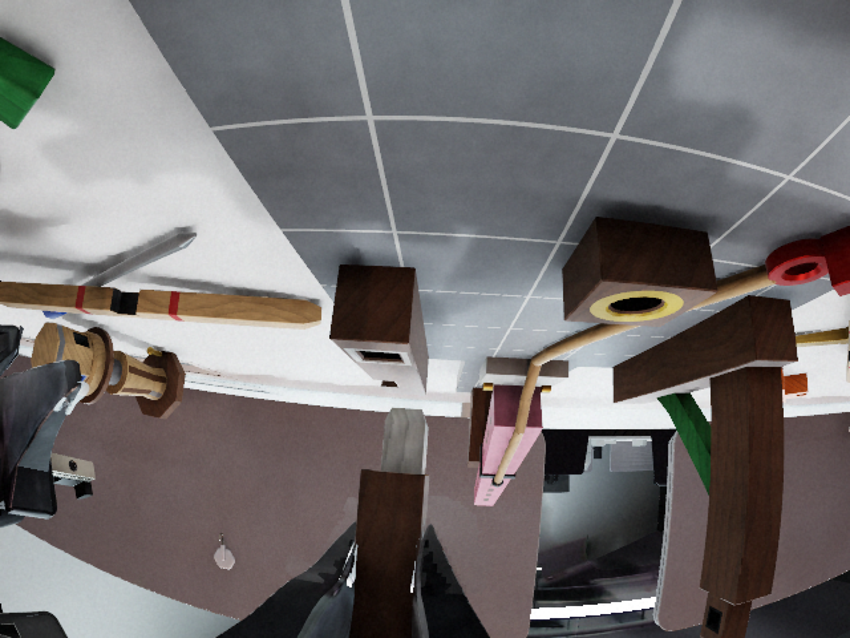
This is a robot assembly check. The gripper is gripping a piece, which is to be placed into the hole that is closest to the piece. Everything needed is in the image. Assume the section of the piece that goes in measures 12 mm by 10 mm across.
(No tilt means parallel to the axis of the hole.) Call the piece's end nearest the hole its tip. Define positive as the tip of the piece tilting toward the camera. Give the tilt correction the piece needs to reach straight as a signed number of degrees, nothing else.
4
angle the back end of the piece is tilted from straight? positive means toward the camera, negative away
+4°
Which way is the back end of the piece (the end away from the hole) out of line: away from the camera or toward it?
Toward it
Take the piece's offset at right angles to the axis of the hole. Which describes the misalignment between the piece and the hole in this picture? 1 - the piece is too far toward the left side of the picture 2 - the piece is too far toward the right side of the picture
2
